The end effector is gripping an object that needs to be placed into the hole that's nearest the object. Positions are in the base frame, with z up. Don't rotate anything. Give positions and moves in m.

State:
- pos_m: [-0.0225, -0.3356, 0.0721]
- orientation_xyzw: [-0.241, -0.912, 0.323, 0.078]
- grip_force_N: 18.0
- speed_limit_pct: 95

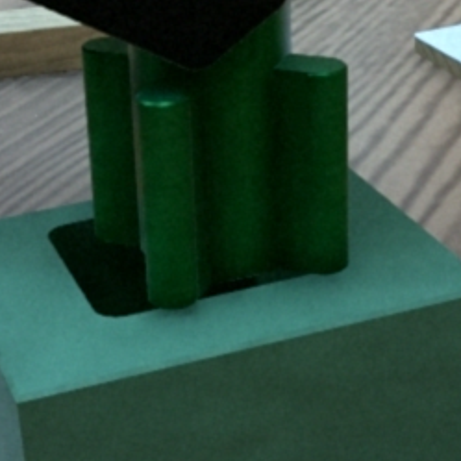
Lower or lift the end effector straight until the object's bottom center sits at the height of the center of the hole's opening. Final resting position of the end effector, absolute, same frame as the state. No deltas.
[-0.0225, -0.3356, 0.0715]
